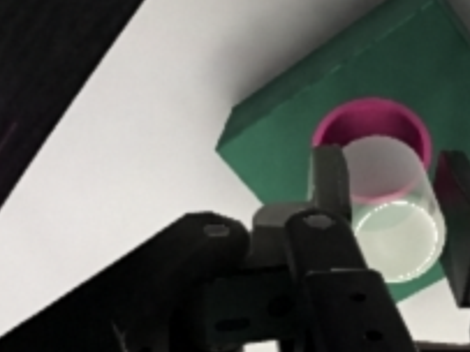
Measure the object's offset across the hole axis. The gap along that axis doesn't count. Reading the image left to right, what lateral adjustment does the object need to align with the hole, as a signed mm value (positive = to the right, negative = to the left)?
-1.0 mm

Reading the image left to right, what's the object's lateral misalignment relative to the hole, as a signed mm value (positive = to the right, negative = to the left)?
+1.0 mm

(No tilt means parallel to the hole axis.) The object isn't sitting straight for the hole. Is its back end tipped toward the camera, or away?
Toward

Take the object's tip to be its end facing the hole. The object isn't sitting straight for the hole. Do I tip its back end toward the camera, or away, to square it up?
Away

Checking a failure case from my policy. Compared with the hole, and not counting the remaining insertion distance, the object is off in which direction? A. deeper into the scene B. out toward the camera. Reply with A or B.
A

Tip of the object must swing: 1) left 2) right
2

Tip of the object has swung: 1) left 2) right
1
